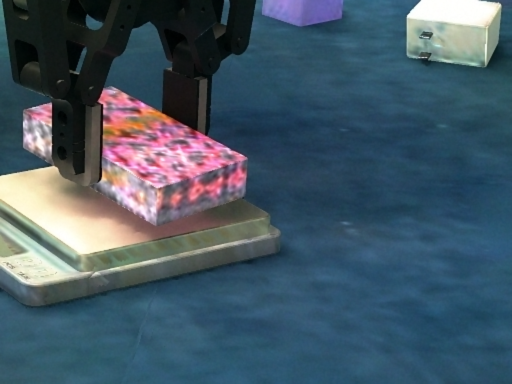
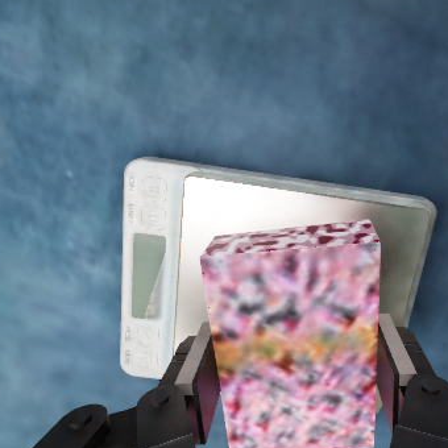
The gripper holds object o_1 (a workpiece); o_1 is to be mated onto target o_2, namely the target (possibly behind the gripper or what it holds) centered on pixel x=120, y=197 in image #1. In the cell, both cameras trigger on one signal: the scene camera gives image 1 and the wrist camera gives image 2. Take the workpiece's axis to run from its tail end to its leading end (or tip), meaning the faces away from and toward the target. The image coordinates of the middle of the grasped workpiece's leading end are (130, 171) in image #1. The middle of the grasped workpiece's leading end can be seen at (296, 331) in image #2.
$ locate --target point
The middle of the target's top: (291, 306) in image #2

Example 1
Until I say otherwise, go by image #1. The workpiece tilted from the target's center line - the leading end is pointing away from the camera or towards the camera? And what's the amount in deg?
away, 4 deg

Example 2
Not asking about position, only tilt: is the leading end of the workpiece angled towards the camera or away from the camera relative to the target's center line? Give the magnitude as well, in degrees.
away, 4 deg

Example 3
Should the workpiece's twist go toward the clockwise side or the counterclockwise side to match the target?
clockwise

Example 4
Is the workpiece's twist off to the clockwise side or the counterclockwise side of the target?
counterclockwise

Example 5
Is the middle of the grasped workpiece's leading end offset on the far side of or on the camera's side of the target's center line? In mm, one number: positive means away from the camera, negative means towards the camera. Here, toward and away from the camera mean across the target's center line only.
-1.5

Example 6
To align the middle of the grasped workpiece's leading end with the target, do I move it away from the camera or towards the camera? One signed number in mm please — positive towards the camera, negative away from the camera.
-1.5

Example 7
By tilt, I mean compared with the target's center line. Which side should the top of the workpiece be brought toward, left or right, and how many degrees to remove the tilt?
Left, 5°

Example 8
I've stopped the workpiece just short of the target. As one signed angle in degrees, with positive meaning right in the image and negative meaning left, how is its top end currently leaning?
5°

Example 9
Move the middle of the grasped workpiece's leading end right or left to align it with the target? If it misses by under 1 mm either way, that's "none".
left

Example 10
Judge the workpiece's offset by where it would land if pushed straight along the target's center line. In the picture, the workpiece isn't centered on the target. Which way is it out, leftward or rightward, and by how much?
Rightward, 4.4 mm

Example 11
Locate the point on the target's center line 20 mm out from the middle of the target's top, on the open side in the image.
(121, 156)

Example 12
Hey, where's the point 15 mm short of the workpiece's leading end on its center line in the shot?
(134, 141)

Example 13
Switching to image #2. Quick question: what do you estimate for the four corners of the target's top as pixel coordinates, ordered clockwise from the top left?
(182, 171), (434, 208), (381, 416), (168, 389)

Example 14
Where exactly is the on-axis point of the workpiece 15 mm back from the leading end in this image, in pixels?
(297, 358)

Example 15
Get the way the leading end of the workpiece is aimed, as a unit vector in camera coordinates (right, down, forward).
[-0.01, -0.38, 0.92]

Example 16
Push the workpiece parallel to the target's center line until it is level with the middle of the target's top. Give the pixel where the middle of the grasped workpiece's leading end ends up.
(296, 314)

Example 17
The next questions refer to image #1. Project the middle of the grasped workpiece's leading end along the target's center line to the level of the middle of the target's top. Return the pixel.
(130, 199)
